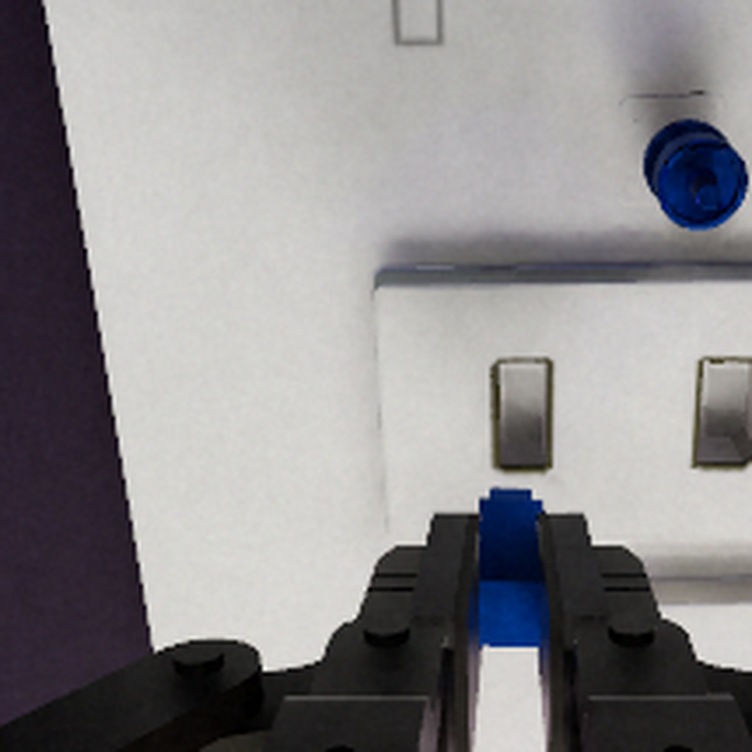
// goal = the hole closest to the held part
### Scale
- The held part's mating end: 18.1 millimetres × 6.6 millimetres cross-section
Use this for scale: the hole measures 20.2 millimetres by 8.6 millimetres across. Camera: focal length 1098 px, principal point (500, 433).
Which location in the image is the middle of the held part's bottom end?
(511, 540)
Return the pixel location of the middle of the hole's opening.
(523, 416)
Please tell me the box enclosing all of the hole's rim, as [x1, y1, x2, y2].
[498, 362, 547, 467]
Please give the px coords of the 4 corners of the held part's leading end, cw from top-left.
(489, 487), (531, 486), (532, 593), (491, 593)
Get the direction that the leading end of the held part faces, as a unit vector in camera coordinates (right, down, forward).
[0.00, -0.28, 0.96]
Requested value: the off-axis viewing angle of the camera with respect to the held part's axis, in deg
22
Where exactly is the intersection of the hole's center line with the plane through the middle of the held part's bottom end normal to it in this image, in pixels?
(530, 496)
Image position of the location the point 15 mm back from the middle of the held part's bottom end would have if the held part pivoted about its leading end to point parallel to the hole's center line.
(514, 594)
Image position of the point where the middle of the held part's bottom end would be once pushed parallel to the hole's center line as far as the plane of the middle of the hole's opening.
(506, 456)
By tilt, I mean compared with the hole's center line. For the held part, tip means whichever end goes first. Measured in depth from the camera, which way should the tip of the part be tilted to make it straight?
Toward the camera
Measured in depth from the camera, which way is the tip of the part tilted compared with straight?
Away from the camera
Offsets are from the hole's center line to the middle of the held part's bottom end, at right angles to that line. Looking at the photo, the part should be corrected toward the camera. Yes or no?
Yes
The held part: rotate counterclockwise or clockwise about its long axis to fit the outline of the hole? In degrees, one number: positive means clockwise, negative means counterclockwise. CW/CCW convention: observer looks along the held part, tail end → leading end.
0
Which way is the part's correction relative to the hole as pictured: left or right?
Right
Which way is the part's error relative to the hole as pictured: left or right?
Left
